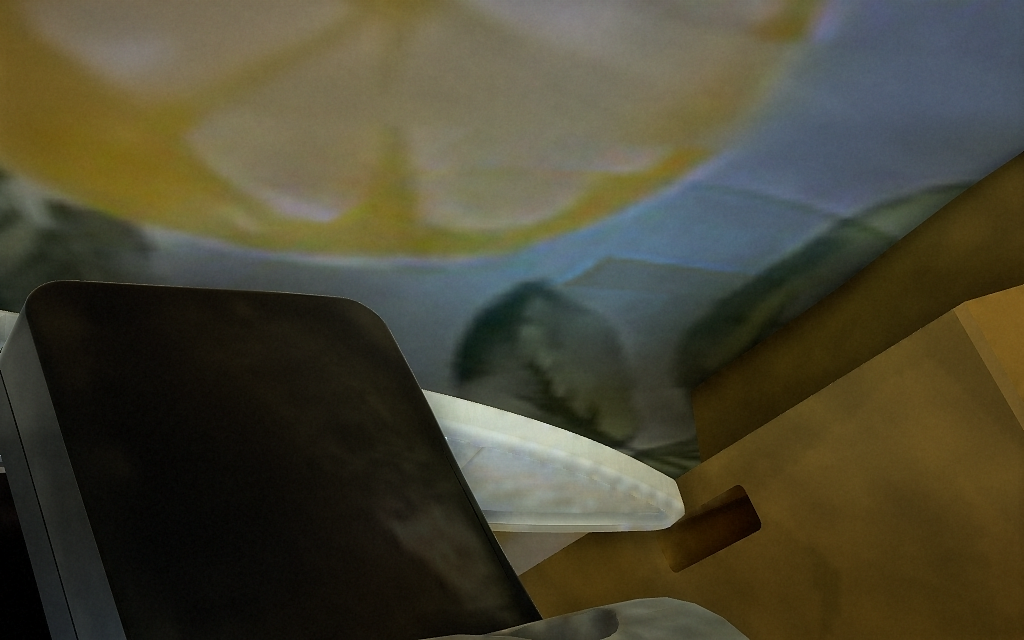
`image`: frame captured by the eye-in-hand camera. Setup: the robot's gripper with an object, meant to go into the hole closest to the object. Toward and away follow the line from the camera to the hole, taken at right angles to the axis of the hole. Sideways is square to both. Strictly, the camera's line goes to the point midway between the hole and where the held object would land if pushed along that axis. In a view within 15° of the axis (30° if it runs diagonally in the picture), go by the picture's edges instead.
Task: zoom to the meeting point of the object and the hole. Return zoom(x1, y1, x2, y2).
zoom(340, 220, 760, 640)
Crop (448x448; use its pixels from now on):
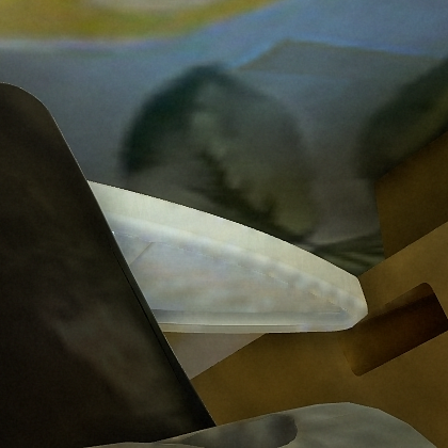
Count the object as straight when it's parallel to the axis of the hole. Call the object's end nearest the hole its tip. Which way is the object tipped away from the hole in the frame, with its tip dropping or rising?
dropping
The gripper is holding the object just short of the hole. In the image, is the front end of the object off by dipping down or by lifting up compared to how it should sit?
down
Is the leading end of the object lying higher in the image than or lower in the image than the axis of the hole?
higher
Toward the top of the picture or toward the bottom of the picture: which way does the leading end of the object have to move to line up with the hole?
down
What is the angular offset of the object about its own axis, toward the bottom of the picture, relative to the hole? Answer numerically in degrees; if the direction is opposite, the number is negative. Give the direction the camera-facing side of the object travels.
-10
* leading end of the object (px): [356, 305]
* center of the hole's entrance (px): [390, 331]
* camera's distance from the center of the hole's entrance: 10.0 cm
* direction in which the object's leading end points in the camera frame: [0.81, 0.21, 0.55]
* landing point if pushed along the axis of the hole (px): [382, 295]
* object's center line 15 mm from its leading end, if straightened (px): [202, 364]
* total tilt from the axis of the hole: 22°
